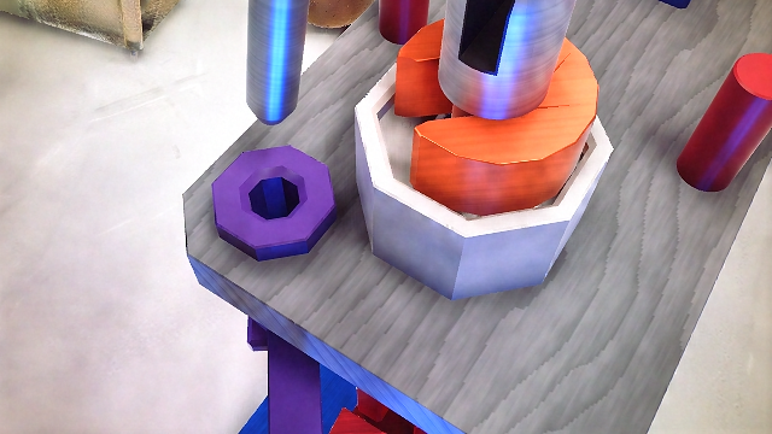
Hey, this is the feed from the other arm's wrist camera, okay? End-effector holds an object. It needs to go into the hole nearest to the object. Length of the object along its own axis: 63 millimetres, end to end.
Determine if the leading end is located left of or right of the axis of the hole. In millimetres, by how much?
right, 1.7 mm
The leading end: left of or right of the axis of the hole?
right
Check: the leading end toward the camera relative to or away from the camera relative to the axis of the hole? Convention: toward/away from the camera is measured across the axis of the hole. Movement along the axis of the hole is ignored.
away
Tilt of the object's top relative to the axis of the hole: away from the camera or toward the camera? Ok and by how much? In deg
toward, 3°
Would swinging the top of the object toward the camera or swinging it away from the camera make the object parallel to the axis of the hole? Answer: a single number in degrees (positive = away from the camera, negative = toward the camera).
3
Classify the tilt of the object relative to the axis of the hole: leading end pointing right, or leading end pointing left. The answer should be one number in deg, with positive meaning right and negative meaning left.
-9
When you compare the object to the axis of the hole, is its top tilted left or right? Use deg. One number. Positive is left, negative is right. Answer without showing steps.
-9
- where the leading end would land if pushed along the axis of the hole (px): [280, 168]
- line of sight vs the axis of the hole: 35°
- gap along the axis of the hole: 12.5 mm
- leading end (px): [270, 115]
